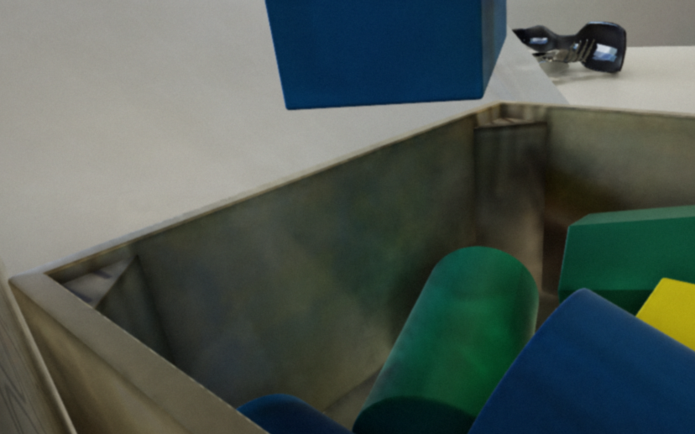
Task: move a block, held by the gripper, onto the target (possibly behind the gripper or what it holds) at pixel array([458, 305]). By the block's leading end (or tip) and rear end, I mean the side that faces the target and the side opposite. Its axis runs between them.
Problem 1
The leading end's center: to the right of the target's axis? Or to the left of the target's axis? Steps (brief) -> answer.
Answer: Leading end at (418, 67), target at (458, 305)
Gap along the axis ≈ 46.4 mm
Pushed straight on, it lands at (430, 284)
Its miss has a component of 27.2 px to the left
Scale that way ≈ 4.64 px/mm
Offset = 27.2 / 4.64 = 5.9 mm
Answer: Left
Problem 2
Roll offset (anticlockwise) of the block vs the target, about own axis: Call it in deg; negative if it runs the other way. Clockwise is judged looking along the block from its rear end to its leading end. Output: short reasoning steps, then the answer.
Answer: Across its leading end, its midline runs from (344, 72) to (497, 61)
Matched to the target, that would run from (346, 71) to (497, 62)
So it's rolled about 4° anticlockwise
Answer: 4
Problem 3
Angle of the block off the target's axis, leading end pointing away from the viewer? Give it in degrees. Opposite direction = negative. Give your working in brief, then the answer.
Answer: If it were straight, the block would be seen about 83° from end-on
It's seen about 81° from end-on
Its rear end leans 83 - 81 = 2° toward the viewer, so its leading end points away from the viewer
Answer: 2
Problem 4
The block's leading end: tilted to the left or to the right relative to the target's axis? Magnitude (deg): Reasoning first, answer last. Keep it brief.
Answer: Leading end at (418, 67)
10 mm back along its center line: (413, 8)
If it were straight, that would be at (415, 7)
The difference has a component of 1.2 px to the left
At about 5.66 px/mm, that's 1.2 / 5.66 = 0.2 mm
Its rear end leans asin(0.2 / 10) = 1° that way, so its leading end points to the right
Answer: Right, 1°
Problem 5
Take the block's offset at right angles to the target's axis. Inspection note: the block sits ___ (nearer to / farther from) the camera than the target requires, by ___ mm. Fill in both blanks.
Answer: Farther from, 9.2 mm
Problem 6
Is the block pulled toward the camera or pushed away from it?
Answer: pushed
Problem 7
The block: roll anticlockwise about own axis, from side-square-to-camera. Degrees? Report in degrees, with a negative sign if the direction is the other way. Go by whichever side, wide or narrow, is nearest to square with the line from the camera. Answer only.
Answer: -12
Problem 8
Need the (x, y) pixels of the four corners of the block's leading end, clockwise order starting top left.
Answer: (284, 111), (381, 48), (506, 37), (483, 100)
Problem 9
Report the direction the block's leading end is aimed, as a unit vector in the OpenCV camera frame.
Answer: [0.11, 0.87, 0.48]
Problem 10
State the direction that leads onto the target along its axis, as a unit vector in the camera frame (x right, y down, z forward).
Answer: [0.09, 0.89, 0.46]
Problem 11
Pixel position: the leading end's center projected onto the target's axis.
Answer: (451, 71)
